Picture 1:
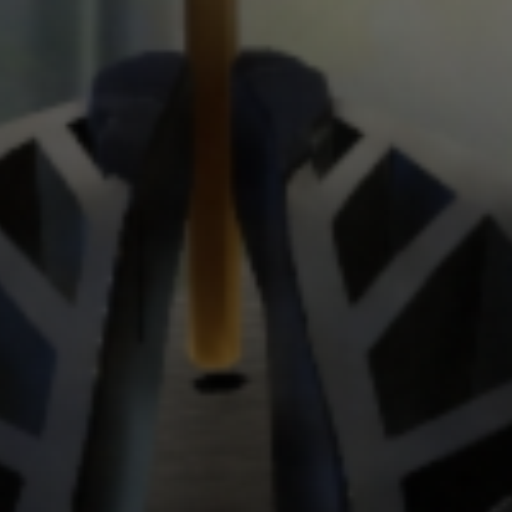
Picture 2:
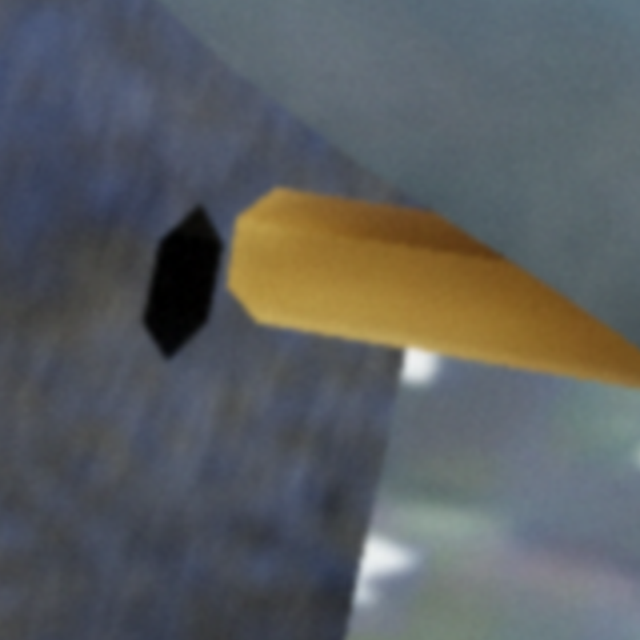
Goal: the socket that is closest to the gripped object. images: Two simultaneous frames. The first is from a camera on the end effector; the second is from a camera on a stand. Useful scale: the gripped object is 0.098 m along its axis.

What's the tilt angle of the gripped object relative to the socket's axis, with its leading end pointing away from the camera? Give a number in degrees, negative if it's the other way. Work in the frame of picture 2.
11.3
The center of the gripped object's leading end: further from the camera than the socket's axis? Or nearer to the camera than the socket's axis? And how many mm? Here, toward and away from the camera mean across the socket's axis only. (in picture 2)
nearer, 1.2 mm
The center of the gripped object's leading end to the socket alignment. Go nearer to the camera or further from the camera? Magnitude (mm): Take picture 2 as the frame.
further, 1.2 mm
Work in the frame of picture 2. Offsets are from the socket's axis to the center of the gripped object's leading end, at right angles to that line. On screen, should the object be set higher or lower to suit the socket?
lower
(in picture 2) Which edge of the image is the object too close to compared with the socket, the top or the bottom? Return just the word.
top
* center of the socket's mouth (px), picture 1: [220, 382]
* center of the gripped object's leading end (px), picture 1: [214, 357]
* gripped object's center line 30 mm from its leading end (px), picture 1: [211, 58]
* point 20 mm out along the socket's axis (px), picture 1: [196, 184]
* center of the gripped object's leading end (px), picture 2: [266, 255]
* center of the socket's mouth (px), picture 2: [183, 282]
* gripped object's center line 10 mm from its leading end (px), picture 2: [501, 293]
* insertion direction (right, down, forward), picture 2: [-0.85, -0.23, 0.48]
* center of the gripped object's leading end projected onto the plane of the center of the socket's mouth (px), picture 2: [181, 233]
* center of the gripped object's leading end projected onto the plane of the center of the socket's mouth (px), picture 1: [218, 390]
